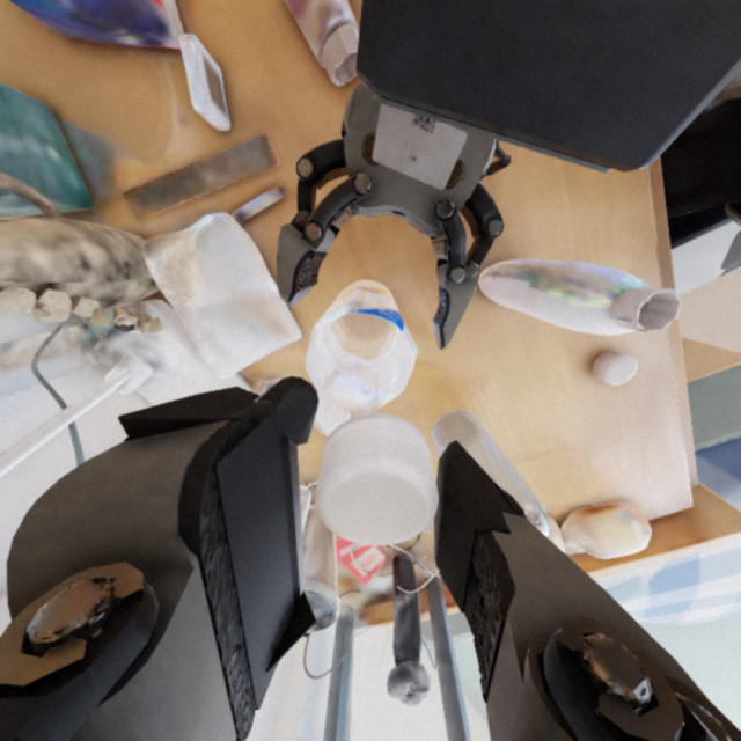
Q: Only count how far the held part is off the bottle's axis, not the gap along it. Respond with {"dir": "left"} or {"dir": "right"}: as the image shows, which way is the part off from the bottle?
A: {"dir": "right"}

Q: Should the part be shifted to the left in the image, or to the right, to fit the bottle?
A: It should be shifted to the left.

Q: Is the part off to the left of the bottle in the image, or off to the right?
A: It's off to the right.

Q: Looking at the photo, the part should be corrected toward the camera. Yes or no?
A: No

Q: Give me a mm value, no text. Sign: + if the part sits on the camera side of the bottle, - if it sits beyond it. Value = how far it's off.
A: 0.8

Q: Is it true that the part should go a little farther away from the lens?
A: Yes

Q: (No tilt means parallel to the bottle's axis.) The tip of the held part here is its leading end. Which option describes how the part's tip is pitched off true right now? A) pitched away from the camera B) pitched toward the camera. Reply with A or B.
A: B

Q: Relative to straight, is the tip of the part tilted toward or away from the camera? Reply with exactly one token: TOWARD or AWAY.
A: TOWARD

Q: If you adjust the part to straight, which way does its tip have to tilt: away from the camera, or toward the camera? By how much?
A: Away from the camera, 4 degrees
